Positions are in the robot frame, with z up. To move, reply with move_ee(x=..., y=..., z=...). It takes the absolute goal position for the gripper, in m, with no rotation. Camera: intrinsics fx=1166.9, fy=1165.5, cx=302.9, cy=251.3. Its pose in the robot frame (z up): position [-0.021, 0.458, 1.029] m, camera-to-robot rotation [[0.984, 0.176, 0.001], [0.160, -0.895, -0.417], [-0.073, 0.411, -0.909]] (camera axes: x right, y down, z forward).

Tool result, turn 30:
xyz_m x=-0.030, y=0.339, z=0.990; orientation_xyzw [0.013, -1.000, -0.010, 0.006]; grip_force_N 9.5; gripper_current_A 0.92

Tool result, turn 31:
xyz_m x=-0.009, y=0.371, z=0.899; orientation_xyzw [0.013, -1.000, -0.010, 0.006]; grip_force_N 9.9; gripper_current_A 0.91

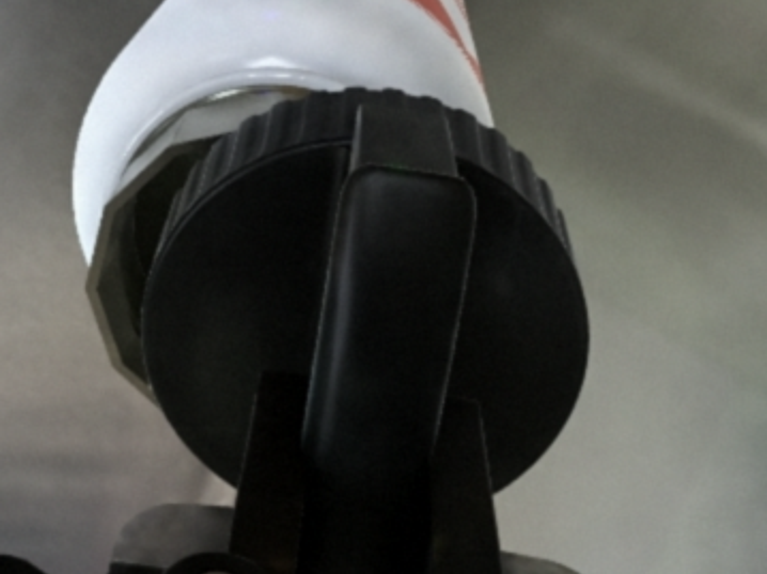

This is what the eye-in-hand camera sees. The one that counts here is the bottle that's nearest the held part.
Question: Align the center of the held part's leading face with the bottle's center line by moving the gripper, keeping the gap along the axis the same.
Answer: move_ee(x=-0.026, y=0.363, z=0.899)
